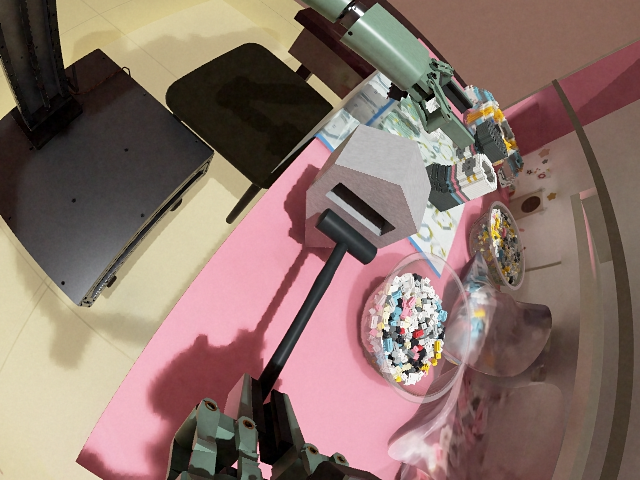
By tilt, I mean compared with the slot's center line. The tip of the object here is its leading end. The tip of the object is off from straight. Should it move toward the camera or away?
away
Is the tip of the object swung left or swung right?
It's swung right.
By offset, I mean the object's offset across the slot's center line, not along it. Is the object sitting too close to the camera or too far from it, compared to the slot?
Too far
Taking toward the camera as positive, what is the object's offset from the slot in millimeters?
-17 mm
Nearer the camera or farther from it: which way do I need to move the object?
Nearer the camera.
